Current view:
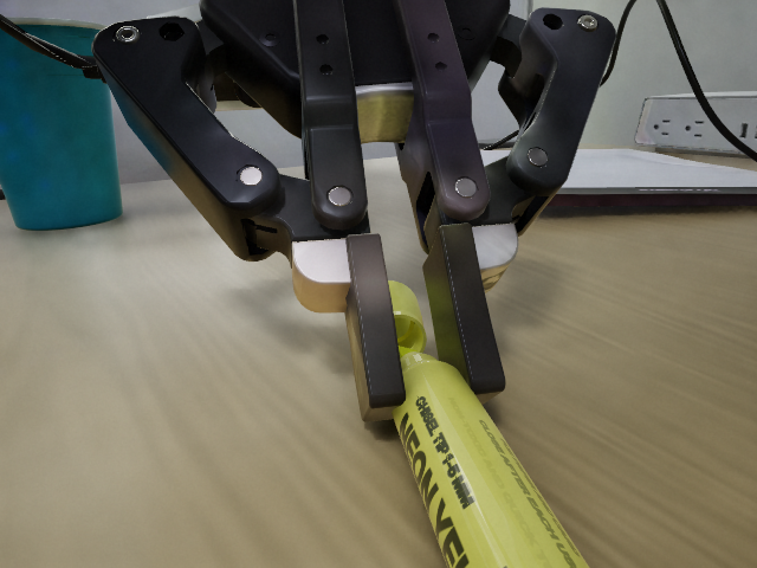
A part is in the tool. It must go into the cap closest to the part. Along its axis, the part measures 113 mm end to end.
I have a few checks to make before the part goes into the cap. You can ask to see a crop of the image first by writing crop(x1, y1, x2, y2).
crop(340, 290, 480, 430)
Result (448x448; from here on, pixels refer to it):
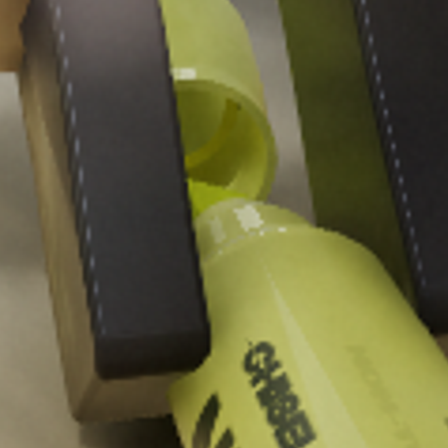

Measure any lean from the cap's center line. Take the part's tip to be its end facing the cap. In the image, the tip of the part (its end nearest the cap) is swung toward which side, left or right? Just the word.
left

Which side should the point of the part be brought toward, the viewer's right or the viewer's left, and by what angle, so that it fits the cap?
The viewer's right, 3.2°

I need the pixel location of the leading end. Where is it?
(197, 195)

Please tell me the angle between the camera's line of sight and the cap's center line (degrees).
25.6°

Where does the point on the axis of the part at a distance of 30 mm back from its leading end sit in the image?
(300, 406)

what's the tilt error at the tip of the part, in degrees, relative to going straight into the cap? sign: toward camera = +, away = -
+1.7°

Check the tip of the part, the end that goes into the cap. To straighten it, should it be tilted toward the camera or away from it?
Away from it

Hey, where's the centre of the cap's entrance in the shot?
(187, 164)

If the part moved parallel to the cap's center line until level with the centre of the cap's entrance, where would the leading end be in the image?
(186, 163)

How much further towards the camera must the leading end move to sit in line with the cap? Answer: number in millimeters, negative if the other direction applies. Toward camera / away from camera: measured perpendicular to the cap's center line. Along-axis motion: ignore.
-0.1

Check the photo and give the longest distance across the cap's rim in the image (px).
161 px

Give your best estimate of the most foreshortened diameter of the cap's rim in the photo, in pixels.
146 px
